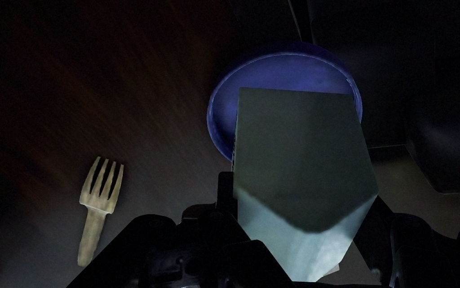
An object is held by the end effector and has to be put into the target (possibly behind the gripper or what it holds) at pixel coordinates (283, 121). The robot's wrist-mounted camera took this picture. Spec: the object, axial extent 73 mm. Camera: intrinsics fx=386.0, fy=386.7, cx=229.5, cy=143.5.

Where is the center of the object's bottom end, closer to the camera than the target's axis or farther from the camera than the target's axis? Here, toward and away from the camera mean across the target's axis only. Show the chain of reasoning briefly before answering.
Leading end at (286, 130), target at (283, 121)
Gap along the axis ≈ 39.0 mm
Pushed straight in, it lands at (282, 88)
Its miss has a component of 33.3 px closer to the camera
Scale that way ≈ 1.41 px/mm
Offset = 33.3 / 1.41 = 23.6 mm
Answer: closer
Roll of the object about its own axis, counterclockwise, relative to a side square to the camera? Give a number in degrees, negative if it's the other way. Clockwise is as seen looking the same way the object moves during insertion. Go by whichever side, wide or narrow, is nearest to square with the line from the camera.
-13
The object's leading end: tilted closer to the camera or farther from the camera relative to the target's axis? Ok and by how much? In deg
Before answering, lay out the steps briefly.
Leading end at (286, 130)
50 mm back along its center line: (294, 216)
If it were straight, that would be at (293, 209)
The difference has a component of 8.2 px farther from the camera
At about 1.64 px/mm, that's 8.2 / 1.64 = 5.0 mm
Its tail end leans asin(5.0 / 50) = 6° that way, so its leading end points closer to the camera
Answer: closer, 6°
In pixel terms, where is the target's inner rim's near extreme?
(276, 53)
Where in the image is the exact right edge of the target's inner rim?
(360, 114)
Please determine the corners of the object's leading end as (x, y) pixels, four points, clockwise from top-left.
(238, 85), (352, 93), (325, 167), (231, 161)
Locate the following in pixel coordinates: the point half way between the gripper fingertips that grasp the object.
(288, 191)
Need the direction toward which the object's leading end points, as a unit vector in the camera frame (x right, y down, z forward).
[0.03, -0.72, 0.70]
